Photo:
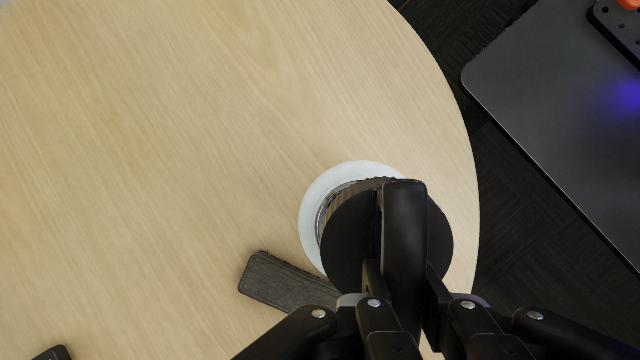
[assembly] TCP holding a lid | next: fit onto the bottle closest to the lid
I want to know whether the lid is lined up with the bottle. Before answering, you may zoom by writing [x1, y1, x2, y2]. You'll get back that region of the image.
[220, 100, 470, 350]
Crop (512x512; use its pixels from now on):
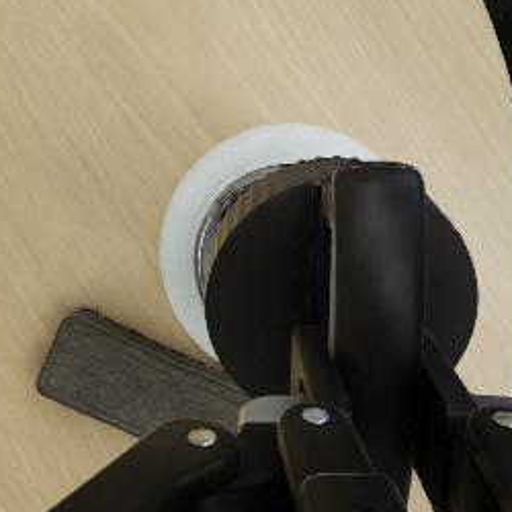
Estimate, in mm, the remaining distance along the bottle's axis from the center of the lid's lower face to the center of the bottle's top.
Unclear from nearly end-on: probably 10 to 34 mm. A look from the side would help.
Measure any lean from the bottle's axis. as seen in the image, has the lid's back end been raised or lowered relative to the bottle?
it's been lowered.
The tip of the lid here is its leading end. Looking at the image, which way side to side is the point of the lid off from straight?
Left
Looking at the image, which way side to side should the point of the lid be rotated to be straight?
Right
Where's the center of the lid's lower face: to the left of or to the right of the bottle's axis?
Right
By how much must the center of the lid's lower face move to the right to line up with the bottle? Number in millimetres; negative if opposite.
-10.6
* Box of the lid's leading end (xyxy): [206, 155, 453, 382]
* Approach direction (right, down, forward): [0.10, 0.03, 0.99]
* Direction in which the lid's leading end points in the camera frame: [0.02, -0.27, 0.96]
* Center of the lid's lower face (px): (329, 273)
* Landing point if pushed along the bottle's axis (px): (326, 267)
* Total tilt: 18 deg
